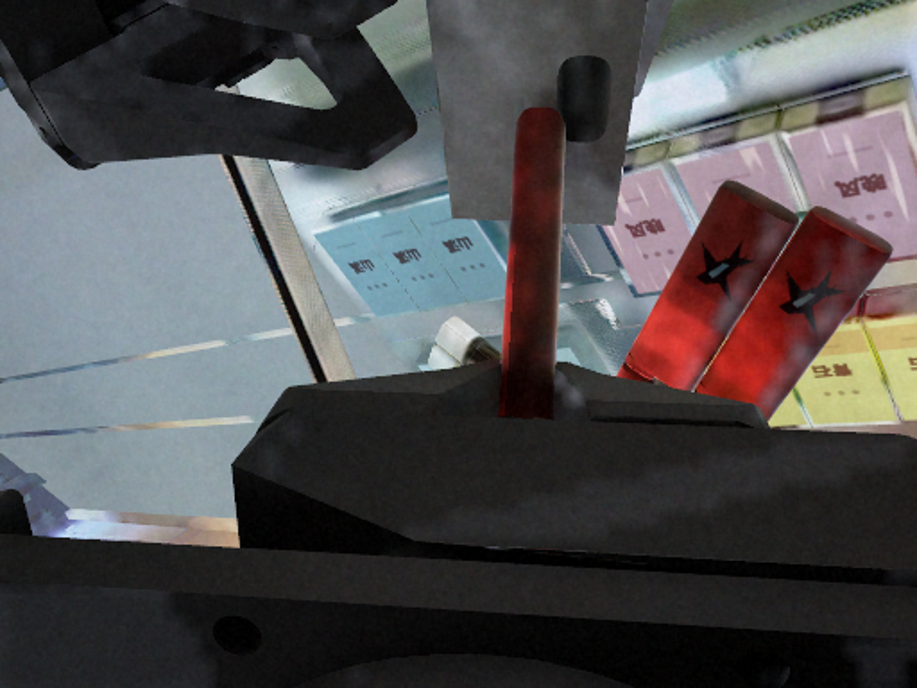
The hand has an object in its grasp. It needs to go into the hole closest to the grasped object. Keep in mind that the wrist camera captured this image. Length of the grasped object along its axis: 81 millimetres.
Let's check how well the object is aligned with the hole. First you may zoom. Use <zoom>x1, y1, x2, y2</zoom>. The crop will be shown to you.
<zoom>210, 0, 720, 510</zoom>
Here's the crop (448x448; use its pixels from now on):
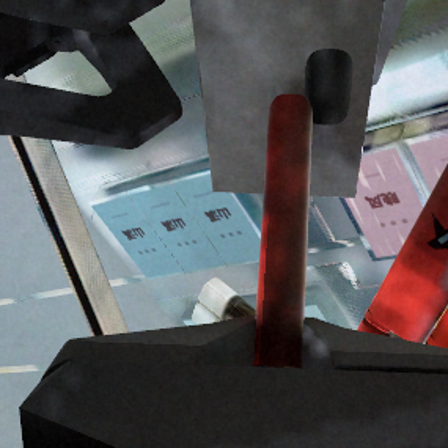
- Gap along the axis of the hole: 4.4 mm
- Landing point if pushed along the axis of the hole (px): (292, 106)
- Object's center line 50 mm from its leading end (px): (280, 315)
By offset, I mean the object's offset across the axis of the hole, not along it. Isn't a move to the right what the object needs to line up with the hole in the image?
Yes
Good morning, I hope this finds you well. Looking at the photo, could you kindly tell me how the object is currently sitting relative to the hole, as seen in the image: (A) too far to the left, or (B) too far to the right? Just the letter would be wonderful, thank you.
A
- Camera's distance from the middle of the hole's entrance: 18.2 cm
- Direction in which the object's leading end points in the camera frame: [0.08, -0.94, 0.34]
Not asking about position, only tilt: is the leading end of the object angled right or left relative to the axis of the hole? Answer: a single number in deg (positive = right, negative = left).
-1
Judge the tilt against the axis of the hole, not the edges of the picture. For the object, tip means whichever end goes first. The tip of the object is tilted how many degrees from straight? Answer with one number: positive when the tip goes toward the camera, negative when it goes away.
+9°
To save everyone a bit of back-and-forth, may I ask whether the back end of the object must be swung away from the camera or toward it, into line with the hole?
Toward
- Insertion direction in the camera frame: [0.11, -0.87, 0.49]
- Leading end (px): (290, 119)
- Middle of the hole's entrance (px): (327, 89)
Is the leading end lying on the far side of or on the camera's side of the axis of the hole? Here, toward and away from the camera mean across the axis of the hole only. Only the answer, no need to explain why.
Far side
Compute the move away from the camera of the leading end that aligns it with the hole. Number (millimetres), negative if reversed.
-6.0
